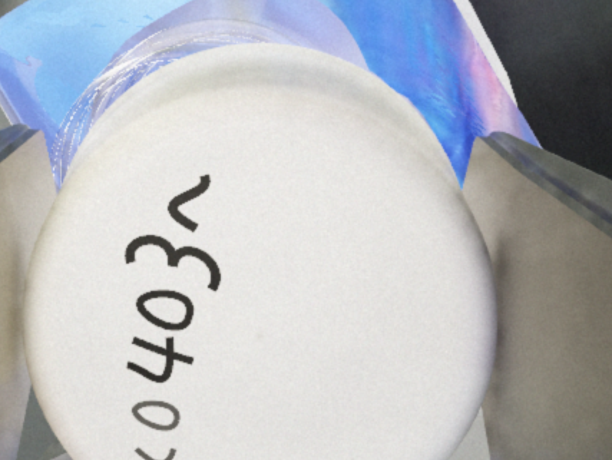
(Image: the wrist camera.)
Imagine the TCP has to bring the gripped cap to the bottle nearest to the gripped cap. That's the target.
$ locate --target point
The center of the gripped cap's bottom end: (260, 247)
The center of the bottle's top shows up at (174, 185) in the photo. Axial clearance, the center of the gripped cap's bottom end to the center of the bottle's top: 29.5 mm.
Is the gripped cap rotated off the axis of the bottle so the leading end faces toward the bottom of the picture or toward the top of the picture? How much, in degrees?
up, 1.8°

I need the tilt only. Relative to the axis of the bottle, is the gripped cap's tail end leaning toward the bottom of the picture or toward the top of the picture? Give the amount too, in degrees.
down, 1.8°

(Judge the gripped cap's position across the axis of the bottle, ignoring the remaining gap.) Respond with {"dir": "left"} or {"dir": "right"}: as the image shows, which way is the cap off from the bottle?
{"dir": "right"}

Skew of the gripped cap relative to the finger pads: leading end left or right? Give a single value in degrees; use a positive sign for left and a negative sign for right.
0.0
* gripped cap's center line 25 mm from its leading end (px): (259, 333)
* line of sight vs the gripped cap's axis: 16.1°
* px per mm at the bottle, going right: 7.9
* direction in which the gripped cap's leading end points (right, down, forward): [0.02, -0.27, 0.96]
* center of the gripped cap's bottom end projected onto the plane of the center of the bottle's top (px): (296, 188)
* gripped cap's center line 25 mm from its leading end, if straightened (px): (213, 322)
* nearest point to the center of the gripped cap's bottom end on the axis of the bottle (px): (111, 243)
